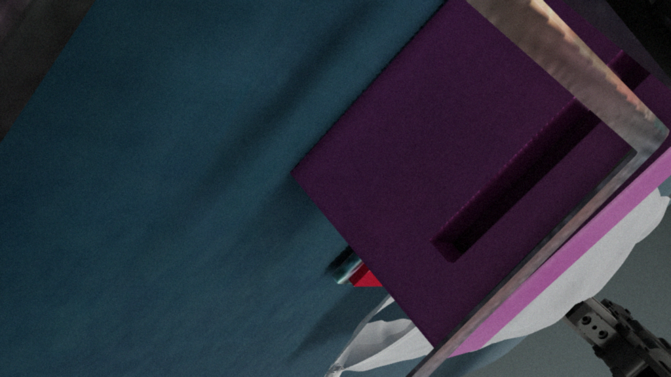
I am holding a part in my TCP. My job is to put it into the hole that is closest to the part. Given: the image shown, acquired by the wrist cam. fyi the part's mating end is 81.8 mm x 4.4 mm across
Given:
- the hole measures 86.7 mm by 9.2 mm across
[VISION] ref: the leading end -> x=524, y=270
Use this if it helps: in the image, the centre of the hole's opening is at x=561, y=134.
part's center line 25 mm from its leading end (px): x=473, y=261
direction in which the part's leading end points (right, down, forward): [0.58, 0.16, 0.80]
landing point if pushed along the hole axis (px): x=549, y=272
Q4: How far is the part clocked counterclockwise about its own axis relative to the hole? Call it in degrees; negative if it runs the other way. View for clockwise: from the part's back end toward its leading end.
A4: 1
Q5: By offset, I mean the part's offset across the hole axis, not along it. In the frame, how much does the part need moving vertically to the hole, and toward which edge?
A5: 34.2 mm, toward the top edge
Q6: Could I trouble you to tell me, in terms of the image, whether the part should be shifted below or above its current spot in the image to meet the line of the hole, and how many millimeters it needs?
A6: Above, 34.2 mm
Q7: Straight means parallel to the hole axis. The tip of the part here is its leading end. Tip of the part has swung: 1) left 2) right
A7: 2
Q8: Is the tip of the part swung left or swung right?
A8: It's swung right.
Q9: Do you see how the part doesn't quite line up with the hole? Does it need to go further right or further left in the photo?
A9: It needs to go further right.
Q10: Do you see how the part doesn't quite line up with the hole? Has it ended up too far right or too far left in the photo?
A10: It's ended up too far left.
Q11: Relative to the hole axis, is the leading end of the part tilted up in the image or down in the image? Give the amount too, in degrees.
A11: 3° down
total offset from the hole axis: 34.4 mm
